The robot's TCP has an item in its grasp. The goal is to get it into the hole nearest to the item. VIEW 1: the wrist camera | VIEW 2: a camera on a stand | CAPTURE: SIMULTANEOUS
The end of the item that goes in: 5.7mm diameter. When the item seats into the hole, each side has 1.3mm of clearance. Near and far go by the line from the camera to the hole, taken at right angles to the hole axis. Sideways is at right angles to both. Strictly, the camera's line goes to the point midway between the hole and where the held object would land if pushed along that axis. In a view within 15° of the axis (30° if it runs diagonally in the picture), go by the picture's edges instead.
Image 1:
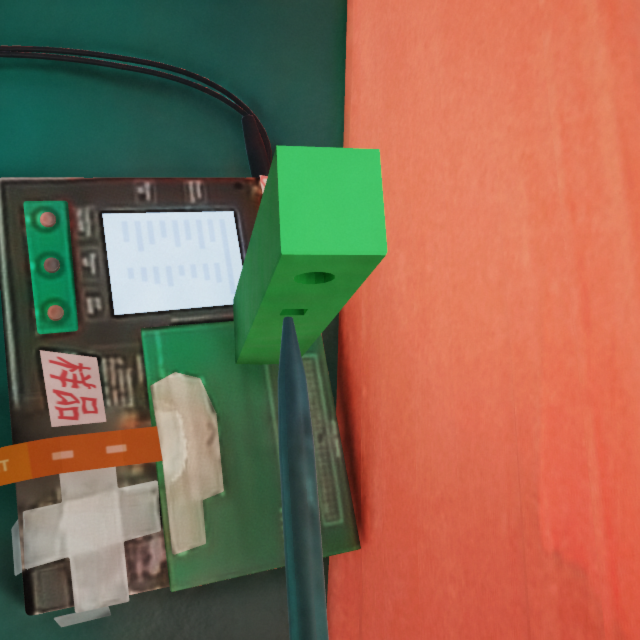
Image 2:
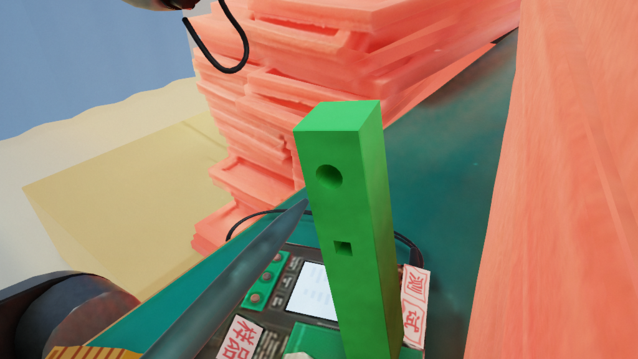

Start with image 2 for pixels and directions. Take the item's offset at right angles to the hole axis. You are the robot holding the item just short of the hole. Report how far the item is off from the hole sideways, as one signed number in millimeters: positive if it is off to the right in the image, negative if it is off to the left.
-1 mm
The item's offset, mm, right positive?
-1 mm
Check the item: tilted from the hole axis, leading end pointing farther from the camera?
Yes
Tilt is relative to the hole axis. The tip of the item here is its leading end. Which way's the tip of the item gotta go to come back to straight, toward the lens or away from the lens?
Toward
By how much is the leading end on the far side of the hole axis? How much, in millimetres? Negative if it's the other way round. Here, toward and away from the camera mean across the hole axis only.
6
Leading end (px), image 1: (288, 317)
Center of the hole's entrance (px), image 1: (314, 278)
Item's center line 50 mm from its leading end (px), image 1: (305, 586)
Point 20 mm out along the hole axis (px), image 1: (319, 379)
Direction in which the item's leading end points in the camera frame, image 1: [-0.08, -0.94, 0.33]
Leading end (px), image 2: (306, 200)
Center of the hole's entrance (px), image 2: (329, 177)
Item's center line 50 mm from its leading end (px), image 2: (183, 340)
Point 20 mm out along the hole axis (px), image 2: (299, 220)
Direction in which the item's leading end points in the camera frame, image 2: [0.40, -0.44, 0.81]
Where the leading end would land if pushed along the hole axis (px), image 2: (315, 187)
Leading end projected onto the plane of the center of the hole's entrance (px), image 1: (286, 283)
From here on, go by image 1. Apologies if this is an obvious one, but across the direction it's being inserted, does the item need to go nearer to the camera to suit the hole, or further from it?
nearer
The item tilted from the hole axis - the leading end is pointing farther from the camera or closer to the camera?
Farther
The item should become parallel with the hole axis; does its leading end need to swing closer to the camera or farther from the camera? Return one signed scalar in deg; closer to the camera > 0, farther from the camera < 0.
6.0
